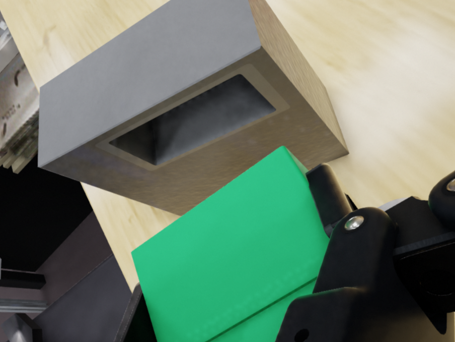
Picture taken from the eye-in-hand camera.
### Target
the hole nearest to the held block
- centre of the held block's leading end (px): [224, 214]
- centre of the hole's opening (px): [191, 126]
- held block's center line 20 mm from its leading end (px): [248, 265]
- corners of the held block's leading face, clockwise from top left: [129, 252], [283, 144], [315, 177], [180, 266]
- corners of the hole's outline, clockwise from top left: [107, 142], [240, 73], [277, 110], [156, 166]
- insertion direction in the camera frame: [-0.15, -0.88, 0.45]
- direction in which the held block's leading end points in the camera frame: [-0.35, -0.74, 0.57]
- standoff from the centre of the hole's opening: 43.7 mm
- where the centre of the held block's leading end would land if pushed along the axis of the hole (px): [204, 110]
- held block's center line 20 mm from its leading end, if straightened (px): [235, 271]
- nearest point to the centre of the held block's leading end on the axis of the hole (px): [208, 226]
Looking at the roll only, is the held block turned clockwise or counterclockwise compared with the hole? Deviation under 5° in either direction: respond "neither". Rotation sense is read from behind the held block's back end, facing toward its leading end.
neither
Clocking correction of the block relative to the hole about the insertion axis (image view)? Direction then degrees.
CCW 1.9 deg
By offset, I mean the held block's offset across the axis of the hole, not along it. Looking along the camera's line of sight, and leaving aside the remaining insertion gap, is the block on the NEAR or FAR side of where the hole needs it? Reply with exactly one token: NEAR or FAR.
NEAR
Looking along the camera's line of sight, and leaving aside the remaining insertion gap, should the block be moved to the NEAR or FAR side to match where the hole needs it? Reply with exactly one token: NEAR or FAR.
FAR
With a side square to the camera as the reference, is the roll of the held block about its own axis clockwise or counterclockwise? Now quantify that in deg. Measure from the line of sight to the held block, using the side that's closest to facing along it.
19.0° counterclockwise
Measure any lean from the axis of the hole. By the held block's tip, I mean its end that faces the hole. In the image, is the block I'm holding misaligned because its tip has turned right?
No
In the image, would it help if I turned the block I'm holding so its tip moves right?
Yes
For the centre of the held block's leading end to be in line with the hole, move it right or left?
left
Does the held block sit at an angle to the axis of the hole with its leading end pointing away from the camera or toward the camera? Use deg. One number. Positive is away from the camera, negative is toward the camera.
8.7
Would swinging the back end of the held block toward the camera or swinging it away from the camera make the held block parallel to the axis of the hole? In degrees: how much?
8.7° away
